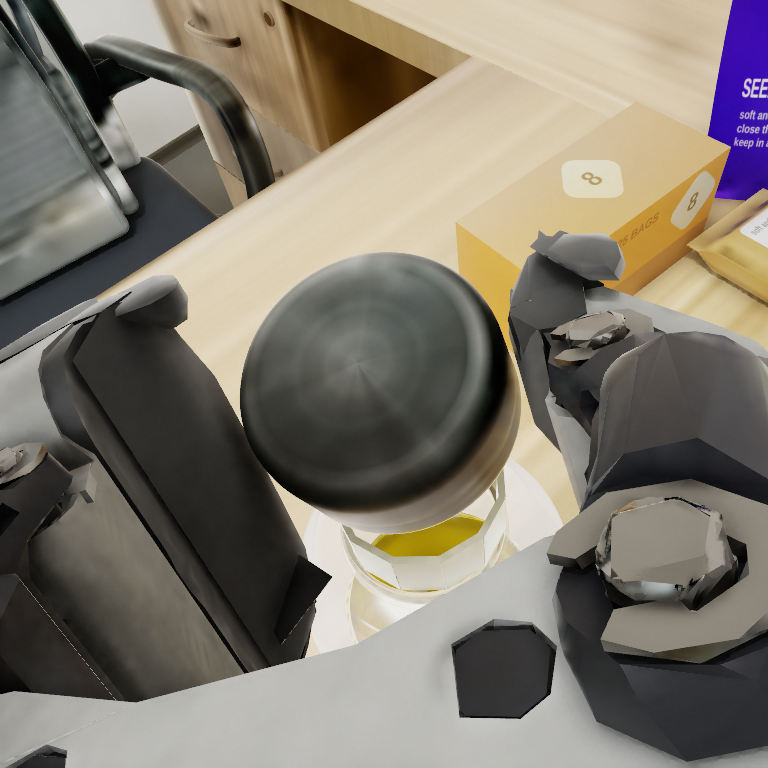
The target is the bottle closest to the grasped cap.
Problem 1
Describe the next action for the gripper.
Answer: Swing the grasped cap's tail end 11.5° right and 8.2° to the far side, pivoting on its bottom. Shift the grasped cap 0.6 mm right. Then slide it straight on.
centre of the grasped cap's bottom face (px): (397, 411)
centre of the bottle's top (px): (416, 478)
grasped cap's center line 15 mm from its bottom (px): (368, 375)
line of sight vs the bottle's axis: 26.8°
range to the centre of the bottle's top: 13.6 cm
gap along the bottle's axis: 26.1 mm
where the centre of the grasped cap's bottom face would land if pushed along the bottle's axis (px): (413, 480)
